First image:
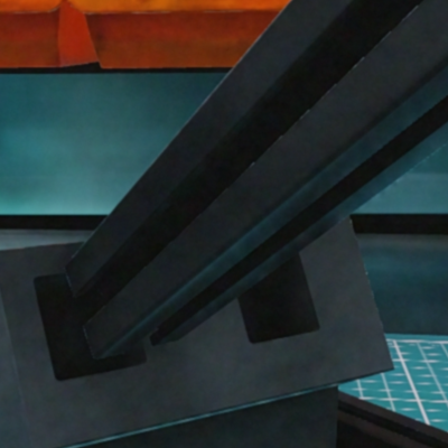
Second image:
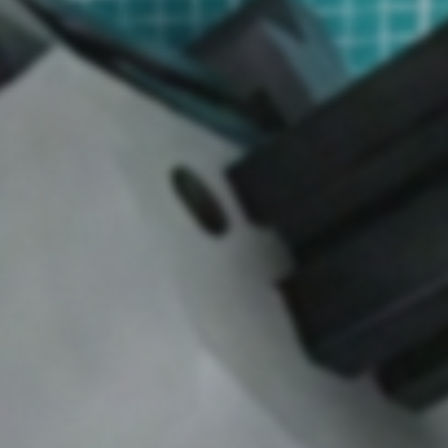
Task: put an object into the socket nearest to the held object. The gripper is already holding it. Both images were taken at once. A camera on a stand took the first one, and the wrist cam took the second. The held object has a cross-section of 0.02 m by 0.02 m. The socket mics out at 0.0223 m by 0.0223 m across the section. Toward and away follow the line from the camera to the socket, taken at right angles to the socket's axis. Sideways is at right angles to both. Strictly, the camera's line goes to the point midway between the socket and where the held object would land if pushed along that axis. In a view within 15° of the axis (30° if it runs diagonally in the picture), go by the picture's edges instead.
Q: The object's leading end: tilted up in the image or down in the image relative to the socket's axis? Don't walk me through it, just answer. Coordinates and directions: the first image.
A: Down
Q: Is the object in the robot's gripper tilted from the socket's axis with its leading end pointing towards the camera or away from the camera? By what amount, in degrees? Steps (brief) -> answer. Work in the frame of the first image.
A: If it were straight, the object would be seen about 32° from end-on
It's seen about 31° from end-on
Its tail end leans 32 - 31 = 1° towards the camera, so its leading end points away from the camera
Answer: Away, 1 degree
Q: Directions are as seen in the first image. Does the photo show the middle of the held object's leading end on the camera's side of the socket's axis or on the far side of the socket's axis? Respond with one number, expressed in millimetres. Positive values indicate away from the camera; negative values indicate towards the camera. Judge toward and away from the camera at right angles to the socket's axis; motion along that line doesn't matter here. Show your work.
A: The first image: leading end at [123, 302], socket at [91, 321]
The second image: leading end at [211, 140], socket at [248, 156]
Let g be the gap along the axis, d the offset away from the first image's camera, and s the offset downward in the first image
s ≈ -0.2 mm
In the first image it looks 7.4 mm out along the axis: 0.49 g + 0.87 d = 7.4
In the second image it looks 0.0 mm across the axis (down is positive): 0.95 d - 0.33 s = 0.0
Solving: g = 15.2 mm, d = -0.1 mm
Answer: -0.1
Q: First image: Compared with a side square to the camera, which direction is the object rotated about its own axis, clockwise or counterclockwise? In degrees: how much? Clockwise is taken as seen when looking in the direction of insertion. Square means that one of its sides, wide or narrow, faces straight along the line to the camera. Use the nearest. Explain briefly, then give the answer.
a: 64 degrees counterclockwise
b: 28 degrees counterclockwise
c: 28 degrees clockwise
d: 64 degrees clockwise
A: Across its leading end, its midline runs from [108, 256] to [139, 349]
Square to the camera, that would run from [89, 265] to [157, 339]
So it's rolled about 28° clockwise
Answer: c
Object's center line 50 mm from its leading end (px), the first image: [245, 189]
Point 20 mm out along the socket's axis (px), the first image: [135, 297]
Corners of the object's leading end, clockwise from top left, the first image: [63, 264], [151, 249], [182, 339], [93, 360]
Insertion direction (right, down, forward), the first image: [-0.49, 0.28, 0.83]
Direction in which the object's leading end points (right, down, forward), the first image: [-0.40, 0.38, 0.84]
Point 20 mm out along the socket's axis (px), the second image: [198, 134]
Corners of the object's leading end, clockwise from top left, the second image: [151, 127], [222, 74], [278, 154], [200, 209]
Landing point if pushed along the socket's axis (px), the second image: [249, 156]
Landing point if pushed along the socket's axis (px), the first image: [90, 320]
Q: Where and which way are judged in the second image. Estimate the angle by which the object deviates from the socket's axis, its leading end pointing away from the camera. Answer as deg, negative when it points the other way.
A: 7
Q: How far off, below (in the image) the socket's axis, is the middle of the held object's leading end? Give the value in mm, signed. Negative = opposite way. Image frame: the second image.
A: 0.0
